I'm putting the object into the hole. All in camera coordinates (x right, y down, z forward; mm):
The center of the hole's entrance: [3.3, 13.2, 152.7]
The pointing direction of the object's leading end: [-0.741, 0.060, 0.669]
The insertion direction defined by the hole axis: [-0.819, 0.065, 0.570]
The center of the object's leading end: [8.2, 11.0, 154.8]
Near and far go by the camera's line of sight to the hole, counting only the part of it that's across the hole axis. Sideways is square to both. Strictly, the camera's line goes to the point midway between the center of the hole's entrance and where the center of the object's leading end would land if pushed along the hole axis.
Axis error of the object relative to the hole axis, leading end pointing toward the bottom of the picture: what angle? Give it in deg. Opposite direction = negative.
-1

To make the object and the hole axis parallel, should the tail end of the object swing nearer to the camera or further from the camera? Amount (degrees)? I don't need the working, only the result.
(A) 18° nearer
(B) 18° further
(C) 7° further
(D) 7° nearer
C

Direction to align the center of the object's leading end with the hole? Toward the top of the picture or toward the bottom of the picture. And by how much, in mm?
2 mm down

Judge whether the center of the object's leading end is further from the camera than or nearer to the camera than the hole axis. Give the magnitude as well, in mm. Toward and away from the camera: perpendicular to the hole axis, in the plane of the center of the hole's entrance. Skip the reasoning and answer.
4 mm further
